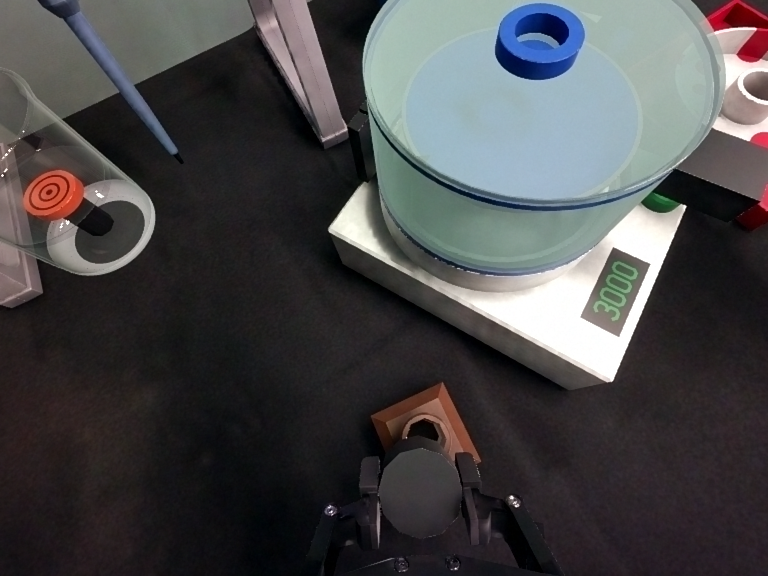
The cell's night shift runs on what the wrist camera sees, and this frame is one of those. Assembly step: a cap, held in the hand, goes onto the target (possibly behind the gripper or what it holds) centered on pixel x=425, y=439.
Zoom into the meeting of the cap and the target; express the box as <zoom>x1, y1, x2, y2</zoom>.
<zoom>300, 350, 500, 550</zoom>
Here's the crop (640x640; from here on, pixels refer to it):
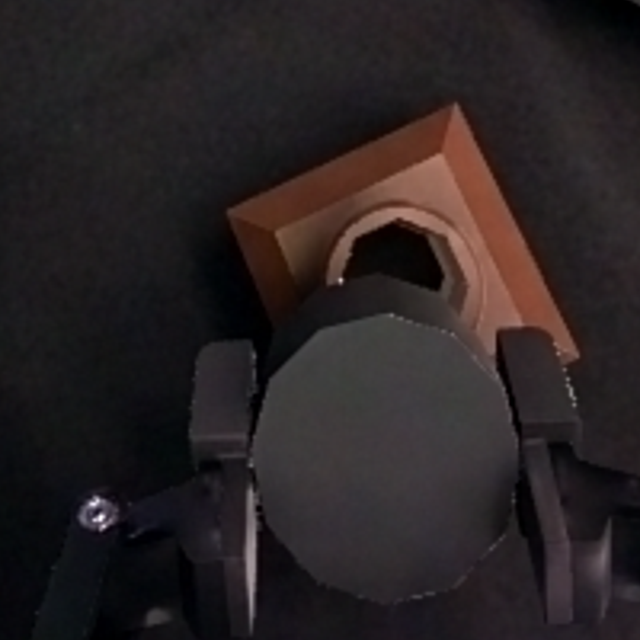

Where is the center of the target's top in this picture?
[402, 287]

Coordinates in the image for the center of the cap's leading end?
[376, 398]

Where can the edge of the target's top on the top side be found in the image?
[399, 202]

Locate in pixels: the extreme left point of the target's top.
[322, 287]

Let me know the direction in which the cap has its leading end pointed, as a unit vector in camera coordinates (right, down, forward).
[0.04, 0.16, 0.99]

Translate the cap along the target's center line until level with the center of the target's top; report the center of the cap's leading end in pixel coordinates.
[376, 393]

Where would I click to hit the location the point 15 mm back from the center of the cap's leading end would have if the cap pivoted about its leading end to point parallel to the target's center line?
[378, 412]

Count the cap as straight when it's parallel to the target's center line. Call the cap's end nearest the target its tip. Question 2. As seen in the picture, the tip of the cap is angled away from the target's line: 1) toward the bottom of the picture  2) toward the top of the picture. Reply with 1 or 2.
2

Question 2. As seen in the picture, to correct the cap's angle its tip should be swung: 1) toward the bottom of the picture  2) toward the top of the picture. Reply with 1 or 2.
1

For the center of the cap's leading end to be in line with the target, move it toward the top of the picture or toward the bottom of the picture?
Up

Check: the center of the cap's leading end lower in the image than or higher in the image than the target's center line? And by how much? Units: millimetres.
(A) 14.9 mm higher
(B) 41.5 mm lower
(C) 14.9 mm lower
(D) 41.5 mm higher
C
